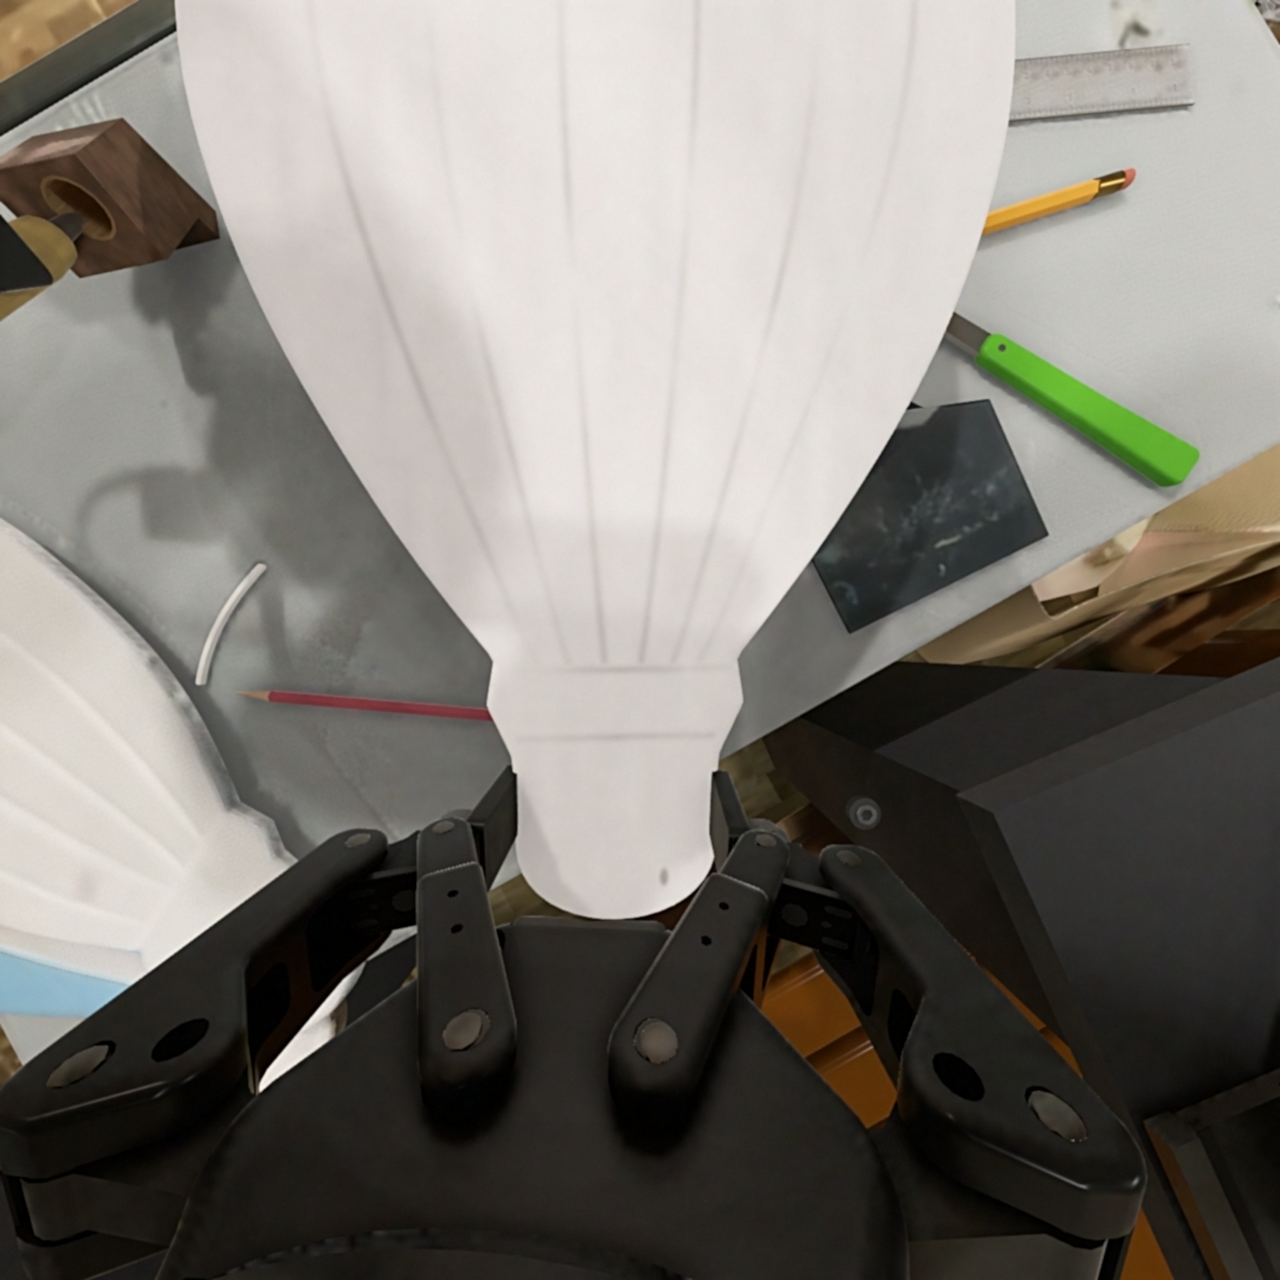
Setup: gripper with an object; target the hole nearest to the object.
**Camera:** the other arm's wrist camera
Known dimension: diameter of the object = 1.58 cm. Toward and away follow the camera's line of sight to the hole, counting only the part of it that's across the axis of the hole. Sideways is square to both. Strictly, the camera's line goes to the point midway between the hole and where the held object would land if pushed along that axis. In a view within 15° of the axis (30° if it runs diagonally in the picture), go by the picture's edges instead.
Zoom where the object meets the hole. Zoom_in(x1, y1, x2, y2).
zoom_in(0, 150, 140, 290)
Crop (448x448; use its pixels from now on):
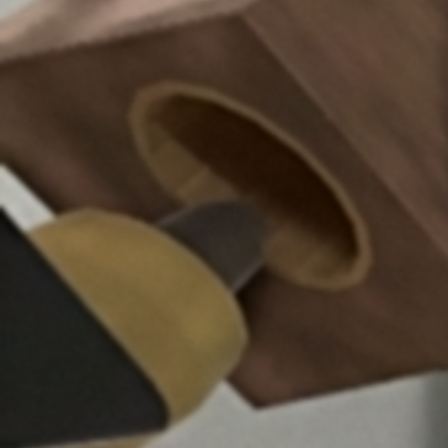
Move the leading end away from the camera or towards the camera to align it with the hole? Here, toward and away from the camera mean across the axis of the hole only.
Towards
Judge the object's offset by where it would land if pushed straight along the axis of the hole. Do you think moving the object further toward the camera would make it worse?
No
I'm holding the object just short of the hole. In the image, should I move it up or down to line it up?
up
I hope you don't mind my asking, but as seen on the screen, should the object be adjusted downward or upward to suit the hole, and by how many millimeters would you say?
Upward, 1.1 mm
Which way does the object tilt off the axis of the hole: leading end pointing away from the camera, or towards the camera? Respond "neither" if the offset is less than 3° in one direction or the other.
Towards
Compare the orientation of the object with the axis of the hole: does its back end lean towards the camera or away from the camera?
Away
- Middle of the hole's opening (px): (255, 190)
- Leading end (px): (250, 217)
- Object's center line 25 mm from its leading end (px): (133, 304)
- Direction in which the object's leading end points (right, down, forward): [-0.07, -0.88, 0.47]
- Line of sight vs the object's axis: 41.8°
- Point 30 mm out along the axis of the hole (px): (147, 288)
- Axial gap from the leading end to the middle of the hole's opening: 1.2 mm
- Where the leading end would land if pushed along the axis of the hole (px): (254, 214)
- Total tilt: 7.9°
